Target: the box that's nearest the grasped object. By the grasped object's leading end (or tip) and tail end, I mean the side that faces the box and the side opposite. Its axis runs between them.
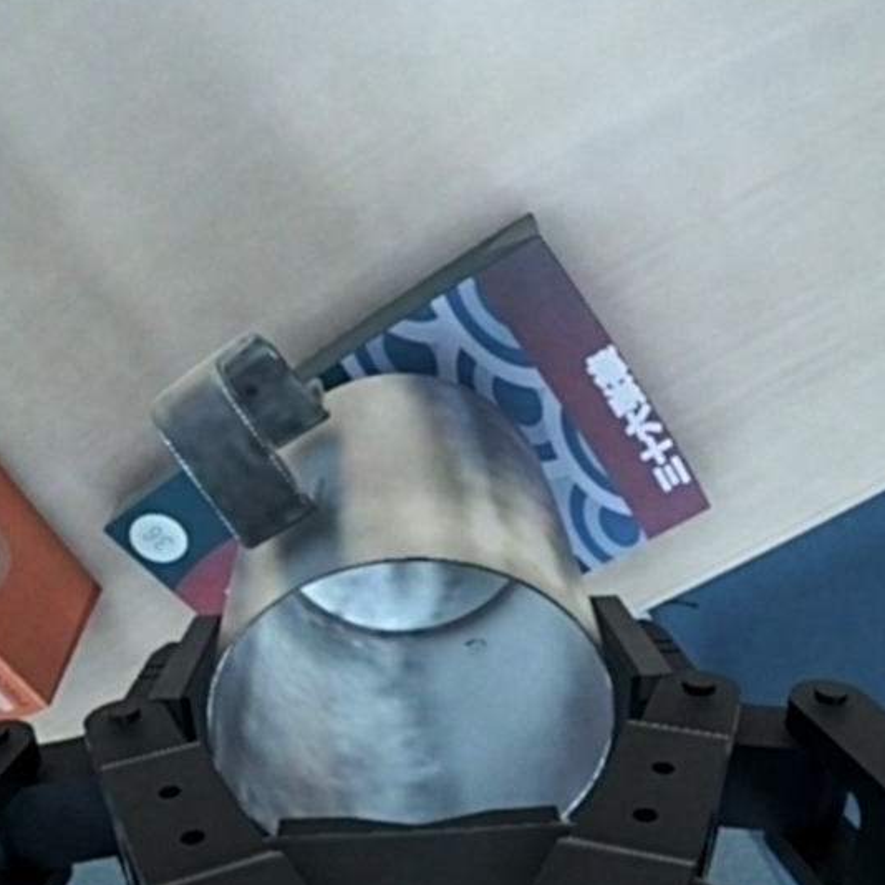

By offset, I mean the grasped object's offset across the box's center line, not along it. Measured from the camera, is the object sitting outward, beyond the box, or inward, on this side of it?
Inward
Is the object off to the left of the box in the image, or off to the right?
It's off to the left.
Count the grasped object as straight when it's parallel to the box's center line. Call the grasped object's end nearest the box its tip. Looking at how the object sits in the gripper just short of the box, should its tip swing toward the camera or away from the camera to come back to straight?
Its tip should swing 11° toward the camera.
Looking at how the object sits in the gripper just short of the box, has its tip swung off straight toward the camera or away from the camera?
Its tip has swung 11° away from the camera.
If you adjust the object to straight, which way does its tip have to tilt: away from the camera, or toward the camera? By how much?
Toward the camera, 11 degrees
